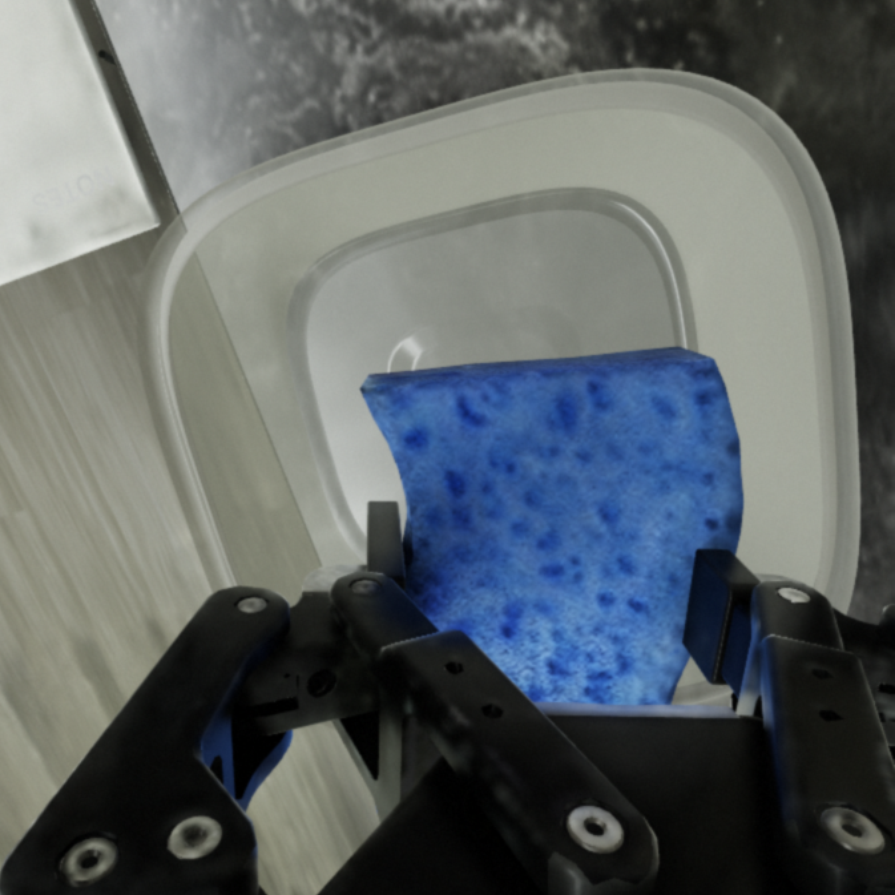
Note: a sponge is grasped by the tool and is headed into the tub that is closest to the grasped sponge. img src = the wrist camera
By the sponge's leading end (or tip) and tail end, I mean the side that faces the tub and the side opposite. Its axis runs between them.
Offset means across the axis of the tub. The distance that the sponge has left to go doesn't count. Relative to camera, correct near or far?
Near

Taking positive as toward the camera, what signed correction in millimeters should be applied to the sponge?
+21.8 mm

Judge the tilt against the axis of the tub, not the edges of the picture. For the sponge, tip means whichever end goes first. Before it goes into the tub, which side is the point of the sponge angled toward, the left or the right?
It's angled toward the left.

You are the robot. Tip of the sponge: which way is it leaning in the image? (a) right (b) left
b

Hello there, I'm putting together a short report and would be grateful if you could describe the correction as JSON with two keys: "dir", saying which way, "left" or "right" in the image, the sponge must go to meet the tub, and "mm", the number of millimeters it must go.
{"dir": "left", "mm": 14.6}

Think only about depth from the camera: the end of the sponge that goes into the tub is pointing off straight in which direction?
Away from the camera
